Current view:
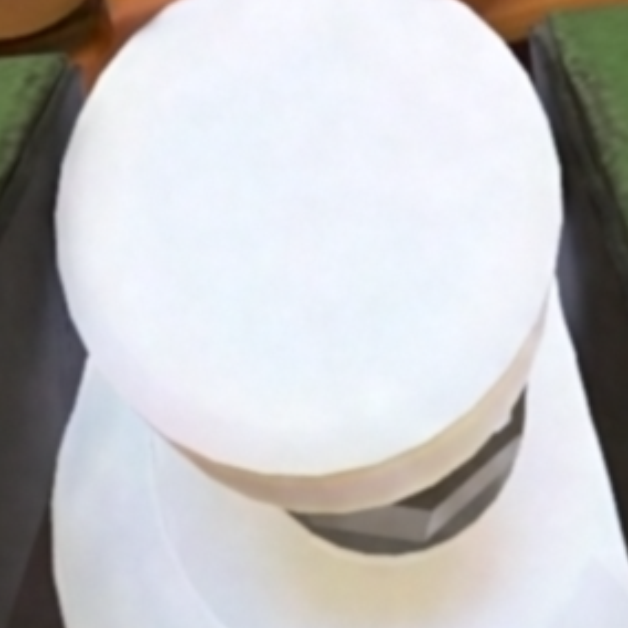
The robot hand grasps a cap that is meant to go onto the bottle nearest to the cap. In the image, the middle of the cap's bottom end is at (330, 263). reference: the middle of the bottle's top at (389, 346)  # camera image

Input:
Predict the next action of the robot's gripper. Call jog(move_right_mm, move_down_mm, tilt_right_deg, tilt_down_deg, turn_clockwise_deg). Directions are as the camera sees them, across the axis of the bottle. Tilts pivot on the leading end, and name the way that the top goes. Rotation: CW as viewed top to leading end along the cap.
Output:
jog(5.3, -1.6, 5, -2, 0)
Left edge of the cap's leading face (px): (113, 267)
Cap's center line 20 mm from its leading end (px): (304, 183)
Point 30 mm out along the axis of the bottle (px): (400, 245)

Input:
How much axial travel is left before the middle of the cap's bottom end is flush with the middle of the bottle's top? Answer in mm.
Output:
Unclear from nearly end-on: roughly 27 to 43 mm. A look from the side would settle it.
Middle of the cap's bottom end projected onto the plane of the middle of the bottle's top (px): (331, 365)
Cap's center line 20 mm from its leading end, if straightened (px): (329, 170)
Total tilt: 5°
